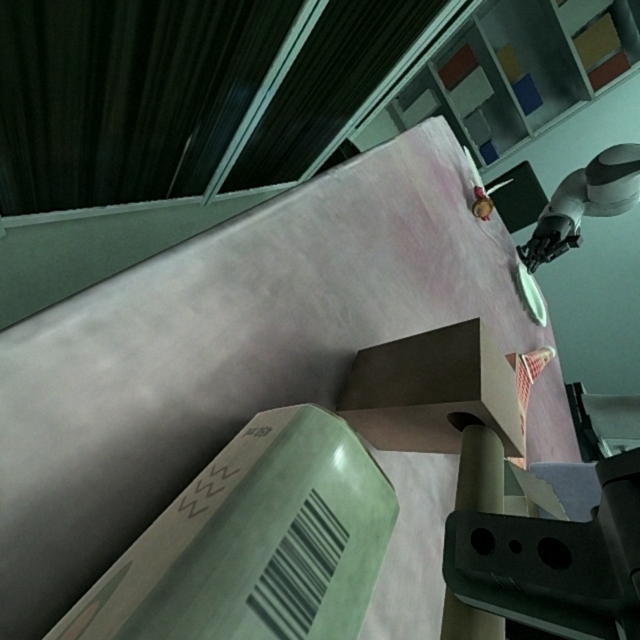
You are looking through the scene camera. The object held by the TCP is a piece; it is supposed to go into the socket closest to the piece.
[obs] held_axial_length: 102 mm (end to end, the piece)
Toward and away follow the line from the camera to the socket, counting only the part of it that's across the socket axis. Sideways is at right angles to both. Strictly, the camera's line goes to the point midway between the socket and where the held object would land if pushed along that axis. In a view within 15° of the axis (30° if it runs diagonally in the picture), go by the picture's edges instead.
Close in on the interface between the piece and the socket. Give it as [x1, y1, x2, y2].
[390, 350, 560, 520]
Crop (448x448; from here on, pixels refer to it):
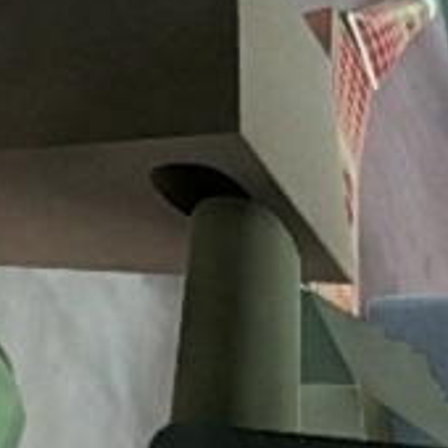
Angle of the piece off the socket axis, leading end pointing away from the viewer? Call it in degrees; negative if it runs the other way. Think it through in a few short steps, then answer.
If it were straight, the piece would be seen about 62° from end-on
It's seen about 56° from end-on
Its back end leans 62 - 56 = 6° toward the viewer, so its leading end points away from the viewer
Final answer: 6
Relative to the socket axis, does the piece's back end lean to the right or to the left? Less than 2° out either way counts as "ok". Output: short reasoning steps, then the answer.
Leading end at (244, 227)
20 mm back along its center line: (238, 342)
If it were straight, that would be at (247, 351)
The difference has a component of 9.1 px to the left
At about 7.9 px/mm, that's 9.1 / 7.9 = 1.2 mm
Its back end leans asin(1.2 / 20) = 3° that way, so its leading end points to the right
Final answer: left
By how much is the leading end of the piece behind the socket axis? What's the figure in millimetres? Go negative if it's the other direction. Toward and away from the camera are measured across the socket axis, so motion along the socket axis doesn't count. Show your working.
Leading end at (244, 227), socket at (202, 193)
Gap along the axis ≈ 1.4 mm
Pushed straight in, it lands at (244, 220)
Its miss has a component of 19.0 px away from the viewer
Scale that way ≈ 2.98 px/mm
Offset = 19.0 / 2.98 = 6.4 mm
Final answer: 6.4
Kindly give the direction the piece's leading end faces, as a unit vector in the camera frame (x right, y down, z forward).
[0.46, -0.58, 0.68]
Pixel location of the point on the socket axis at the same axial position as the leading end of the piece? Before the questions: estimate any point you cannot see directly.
(202, 201)
